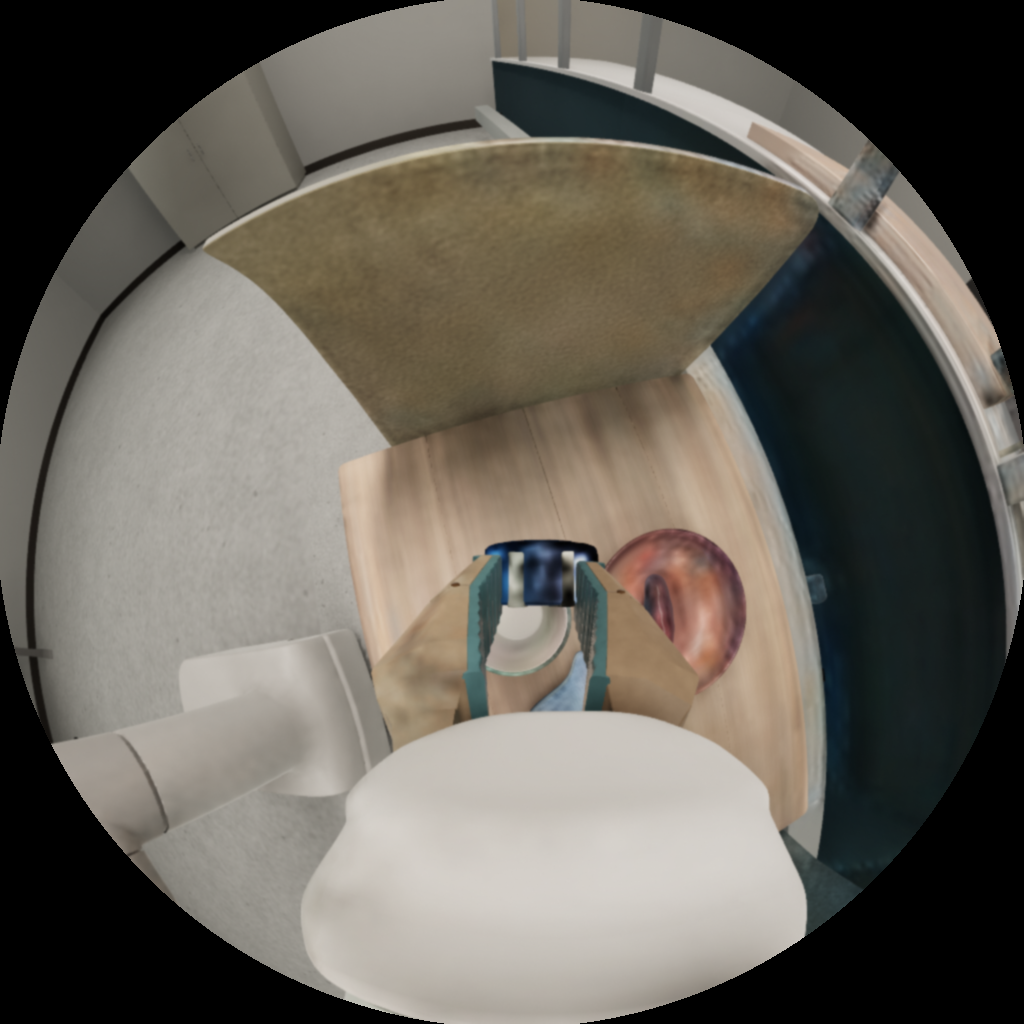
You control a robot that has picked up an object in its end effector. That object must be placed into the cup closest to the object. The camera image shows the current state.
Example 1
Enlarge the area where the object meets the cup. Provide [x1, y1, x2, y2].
[380, 450, 650, 720]
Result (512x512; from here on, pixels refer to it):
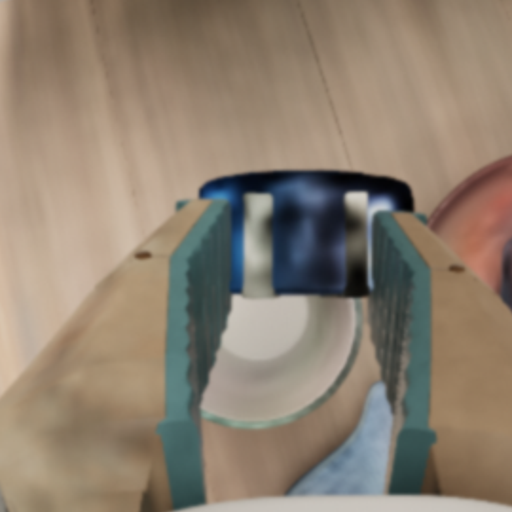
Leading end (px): (298, 261)
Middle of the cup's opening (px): (250, 320)
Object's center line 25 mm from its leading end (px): (299, 258)
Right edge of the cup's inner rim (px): (357, 319)
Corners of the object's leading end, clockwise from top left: (237, 226), (358, 225), (359, 296), (237, 296)
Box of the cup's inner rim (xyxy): [146, 216, 355, 422]
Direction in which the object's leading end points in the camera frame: [0.06, 0.26, 0.96]
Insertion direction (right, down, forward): [0.04, 0.25, 0.97]

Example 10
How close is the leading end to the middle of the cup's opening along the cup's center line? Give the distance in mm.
Can't tell exactly when looking along the axis: probably 0 to 32 mm. A side view would settle it.
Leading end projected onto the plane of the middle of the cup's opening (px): (297, 262)
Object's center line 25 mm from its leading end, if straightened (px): (300, 259)

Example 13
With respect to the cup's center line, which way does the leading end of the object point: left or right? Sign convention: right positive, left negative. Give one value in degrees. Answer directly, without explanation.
1.0

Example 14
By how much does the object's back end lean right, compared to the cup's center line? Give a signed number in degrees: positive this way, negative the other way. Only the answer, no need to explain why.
-1.0

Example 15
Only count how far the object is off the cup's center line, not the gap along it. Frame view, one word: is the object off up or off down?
up

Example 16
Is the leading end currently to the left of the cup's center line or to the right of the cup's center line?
Right

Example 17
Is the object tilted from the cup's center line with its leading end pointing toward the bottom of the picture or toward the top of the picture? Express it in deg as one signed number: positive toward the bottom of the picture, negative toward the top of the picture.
0.8
